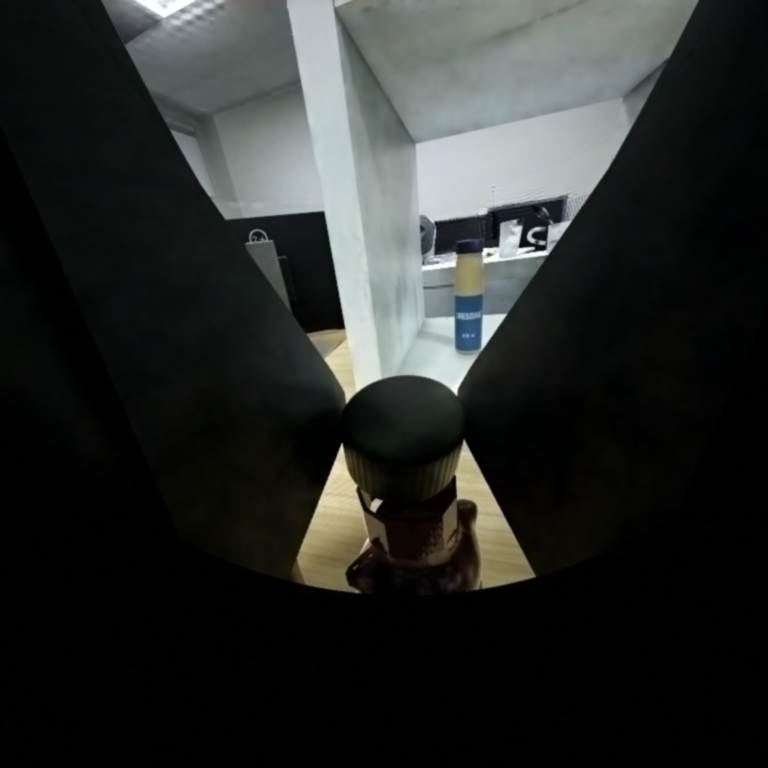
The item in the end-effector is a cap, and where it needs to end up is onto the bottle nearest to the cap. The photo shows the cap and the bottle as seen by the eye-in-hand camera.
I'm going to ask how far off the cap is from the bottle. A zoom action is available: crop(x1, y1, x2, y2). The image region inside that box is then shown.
crop(300, 350, 560, 610)
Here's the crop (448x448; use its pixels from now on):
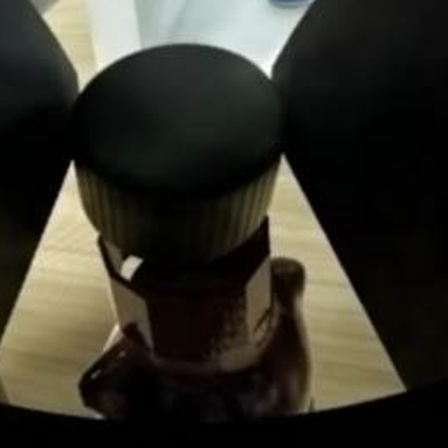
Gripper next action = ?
Swing the cap's rear end 3° left and 16° to the far side, pivoting on its lower end. Shift the cap 5.8 mm to the near side. Then slide it straight on.
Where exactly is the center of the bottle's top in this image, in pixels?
x=182, y=228
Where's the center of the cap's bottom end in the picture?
x=175, y=172
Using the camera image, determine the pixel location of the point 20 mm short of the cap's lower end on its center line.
x=174, y=103
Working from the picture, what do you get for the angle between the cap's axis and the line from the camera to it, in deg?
35°
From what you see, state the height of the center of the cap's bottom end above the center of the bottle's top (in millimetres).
9.3 mm
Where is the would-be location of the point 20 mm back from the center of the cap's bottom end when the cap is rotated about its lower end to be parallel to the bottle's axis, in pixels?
x=166, y=84
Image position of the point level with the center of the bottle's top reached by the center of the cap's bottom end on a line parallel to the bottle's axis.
x=179, y=207
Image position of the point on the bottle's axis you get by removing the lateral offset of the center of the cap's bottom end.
x=178, y=192
